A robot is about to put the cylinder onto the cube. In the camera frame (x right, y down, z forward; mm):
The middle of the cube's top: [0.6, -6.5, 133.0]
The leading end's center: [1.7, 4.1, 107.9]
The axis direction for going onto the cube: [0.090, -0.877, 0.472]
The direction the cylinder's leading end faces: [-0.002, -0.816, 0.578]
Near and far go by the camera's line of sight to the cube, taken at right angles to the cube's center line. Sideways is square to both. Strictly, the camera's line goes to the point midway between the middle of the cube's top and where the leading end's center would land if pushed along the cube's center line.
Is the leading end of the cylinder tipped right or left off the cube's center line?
Left
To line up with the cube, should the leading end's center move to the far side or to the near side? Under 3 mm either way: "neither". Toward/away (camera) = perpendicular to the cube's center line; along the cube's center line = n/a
Far side
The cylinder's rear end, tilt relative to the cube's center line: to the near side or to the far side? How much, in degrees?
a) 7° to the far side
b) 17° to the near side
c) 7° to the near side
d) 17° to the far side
c
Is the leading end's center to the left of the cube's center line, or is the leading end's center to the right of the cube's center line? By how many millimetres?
Right, 2 mm
